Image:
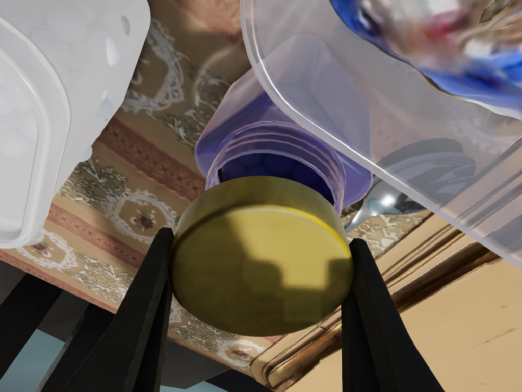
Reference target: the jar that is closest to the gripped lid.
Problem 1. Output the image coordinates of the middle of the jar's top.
(270, 206)

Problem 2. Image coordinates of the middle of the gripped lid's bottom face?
(260, 247)

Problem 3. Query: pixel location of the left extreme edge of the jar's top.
(204, 188)

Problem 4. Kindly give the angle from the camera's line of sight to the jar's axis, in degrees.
44°

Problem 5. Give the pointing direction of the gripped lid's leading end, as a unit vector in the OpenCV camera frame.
[0.00, -0.57, 0.82]

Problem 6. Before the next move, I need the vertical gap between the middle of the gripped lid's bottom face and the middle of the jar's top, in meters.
0.021 m

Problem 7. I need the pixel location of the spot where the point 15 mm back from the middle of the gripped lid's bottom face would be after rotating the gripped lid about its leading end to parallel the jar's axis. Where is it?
(250, 283)

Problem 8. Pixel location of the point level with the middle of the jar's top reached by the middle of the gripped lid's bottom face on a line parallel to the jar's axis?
(271, 206)

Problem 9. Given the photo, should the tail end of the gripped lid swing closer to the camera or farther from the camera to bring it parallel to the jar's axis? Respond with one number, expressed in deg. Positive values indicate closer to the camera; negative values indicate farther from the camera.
-9

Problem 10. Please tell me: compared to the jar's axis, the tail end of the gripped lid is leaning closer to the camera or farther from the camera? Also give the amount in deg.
Closer, 9°

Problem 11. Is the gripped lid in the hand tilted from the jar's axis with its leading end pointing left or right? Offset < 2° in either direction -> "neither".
Left
